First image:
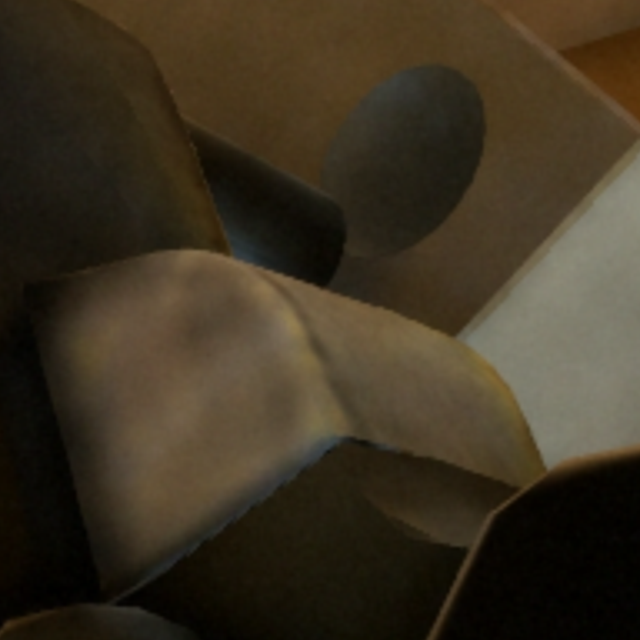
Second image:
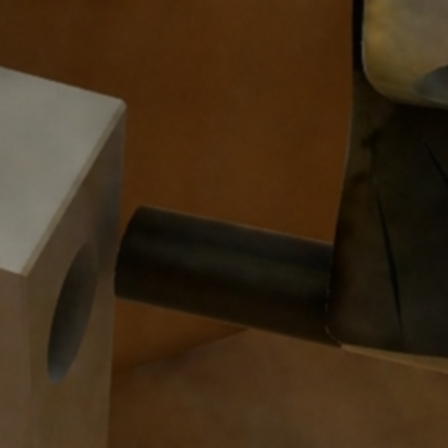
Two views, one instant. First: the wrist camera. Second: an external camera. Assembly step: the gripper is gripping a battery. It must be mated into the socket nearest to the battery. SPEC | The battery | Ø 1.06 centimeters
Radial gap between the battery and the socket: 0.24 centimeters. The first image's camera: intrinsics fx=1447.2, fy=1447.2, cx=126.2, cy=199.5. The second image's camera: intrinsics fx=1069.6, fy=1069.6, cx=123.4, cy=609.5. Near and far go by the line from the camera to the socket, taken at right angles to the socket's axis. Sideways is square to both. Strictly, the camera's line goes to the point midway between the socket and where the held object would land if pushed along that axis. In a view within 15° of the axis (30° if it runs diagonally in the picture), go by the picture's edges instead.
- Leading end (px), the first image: [293, 257]
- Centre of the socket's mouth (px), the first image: [398, 159]
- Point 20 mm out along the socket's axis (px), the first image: [206, 35]
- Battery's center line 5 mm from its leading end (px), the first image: [248, 234]
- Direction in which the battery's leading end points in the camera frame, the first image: [0.71, 0.34, 0.62]
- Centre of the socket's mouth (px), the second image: [73, 312]
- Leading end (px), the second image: [126, 251]
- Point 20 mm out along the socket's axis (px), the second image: [251, 365]
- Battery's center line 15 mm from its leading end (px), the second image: [257, 280]
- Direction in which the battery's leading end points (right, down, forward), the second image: [-0.94, -0.27, 0.19]
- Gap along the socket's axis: 2.4 mm
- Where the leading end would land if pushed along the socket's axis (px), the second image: [106, 245]
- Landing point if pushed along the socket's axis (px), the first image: [315, 268]
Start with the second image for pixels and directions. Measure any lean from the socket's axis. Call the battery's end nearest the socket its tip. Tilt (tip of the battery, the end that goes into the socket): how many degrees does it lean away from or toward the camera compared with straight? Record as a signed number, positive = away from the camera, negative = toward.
3°
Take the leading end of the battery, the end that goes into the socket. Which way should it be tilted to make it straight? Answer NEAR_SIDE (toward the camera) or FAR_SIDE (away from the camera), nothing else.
NEAR_SIDE
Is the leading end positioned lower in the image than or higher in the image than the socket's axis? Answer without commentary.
Higher
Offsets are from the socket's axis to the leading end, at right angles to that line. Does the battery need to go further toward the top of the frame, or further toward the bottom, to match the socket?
Further toward the bottom
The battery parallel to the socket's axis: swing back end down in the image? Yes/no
Yes
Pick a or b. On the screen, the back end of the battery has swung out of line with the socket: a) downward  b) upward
b
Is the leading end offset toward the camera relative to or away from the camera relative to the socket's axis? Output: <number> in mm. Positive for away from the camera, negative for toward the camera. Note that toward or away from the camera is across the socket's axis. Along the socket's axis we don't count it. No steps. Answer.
+6.5
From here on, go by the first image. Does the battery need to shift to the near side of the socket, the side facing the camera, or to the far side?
near
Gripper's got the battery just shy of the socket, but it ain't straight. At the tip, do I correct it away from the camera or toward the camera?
Toward
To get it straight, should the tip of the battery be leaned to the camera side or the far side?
Lean it 4° to the camera side.
